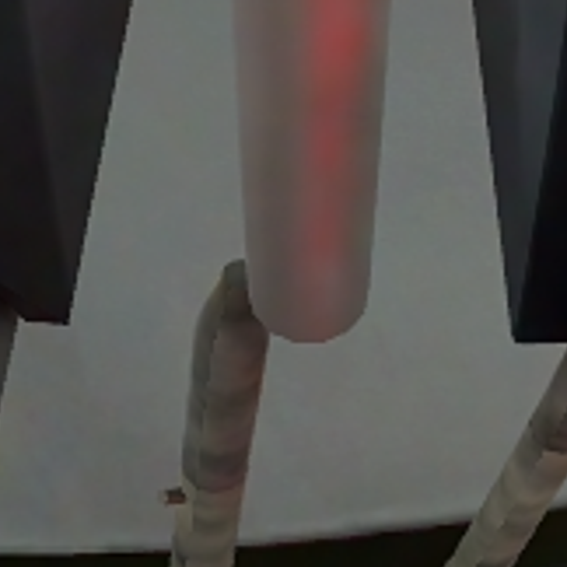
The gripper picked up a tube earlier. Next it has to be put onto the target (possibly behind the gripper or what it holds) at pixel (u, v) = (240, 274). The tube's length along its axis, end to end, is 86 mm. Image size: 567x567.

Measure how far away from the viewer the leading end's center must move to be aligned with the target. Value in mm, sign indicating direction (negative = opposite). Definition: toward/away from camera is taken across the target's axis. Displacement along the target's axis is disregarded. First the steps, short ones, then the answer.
Leading end at (308, 291), target at (240, 274)
Gap along the axis ≈ 11.6 mm
Pushed straight on, it lands at (297, 346)
Its miss has a component of 62.3 px toward the viewer
Scale that way ≈ 7.49 px/mm
Offset = 62.3 / 7.49 = 8.3 mm
Final answer: 8.3
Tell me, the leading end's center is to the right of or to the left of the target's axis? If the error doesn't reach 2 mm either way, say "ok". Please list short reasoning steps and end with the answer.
Leading end at (308, 291), target at (240, 274)
Gap along the axis ≈ 11.6 mm
Pushed straight on, it lands at (297, 346)
Its miss has a component of 68.3 px to the right
Scale that way ≈ 9.19 px/mm
Offset = 68.3 / 9.19 = 7.4 mm
Final answer: Right
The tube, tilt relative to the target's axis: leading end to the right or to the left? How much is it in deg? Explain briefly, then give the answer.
Leading end at (308, 291)
30 mm back along its center line: (310, 127)
If it were straight, that would be at (346, 107)
The difference has a component of 32.9 px to the left
At about 11.83 px/mm, that's 32.9 / 11.83 = 2.8 mm
Its tail end leans asin(2.8 / 30) = 5° that way, so its leading end points to the right
Final answer: Right, 5°
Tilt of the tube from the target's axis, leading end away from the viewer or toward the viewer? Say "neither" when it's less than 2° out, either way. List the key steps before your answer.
If it were straight, the tube would be seen about 33° from end-on
It's seen about 28° from end-on
Its tail end leans 33 - 28 = 5° toward the viewer, so its leading end points away from the viewer
Final answer: Away
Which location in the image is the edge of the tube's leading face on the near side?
(301, 343)
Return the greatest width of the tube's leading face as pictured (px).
120 px
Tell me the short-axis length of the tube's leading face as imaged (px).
100 px
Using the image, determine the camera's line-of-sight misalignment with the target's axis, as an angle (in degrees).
33°
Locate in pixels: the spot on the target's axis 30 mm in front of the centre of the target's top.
(262, 107)
